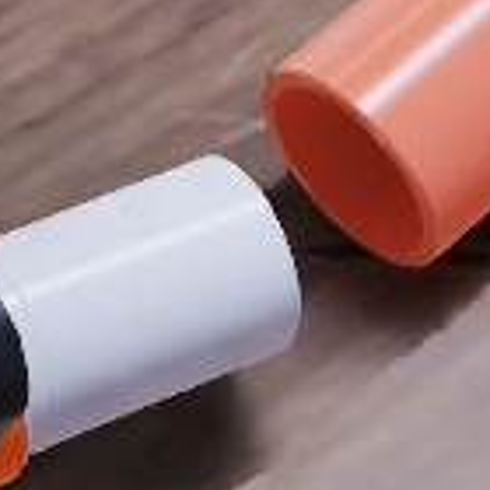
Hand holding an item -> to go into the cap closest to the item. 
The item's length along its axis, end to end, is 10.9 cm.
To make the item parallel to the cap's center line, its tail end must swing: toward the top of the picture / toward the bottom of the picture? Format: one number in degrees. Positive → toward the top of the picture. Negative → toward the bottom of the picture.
-17
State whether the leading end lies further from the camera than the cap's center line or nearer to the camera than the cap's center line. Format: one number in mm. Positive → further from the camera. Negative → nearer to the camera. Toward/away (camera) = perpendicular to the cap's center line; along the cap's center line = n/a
-2.9
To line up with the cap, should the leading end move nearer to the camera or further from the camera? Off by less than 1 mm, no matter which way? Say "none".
Further
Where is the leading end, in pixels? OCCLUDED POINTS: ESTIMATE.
[245, 253]
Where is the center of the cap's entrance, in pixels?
[347, 170]
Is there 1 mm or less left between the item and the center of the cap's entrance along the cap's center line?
No
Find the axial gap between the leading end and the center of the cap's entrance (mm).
15.3 mm
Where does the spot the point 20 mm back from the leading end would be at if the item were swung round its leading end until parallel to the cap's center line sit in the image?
[99, 377]
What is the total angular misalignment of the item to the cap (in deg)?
18°
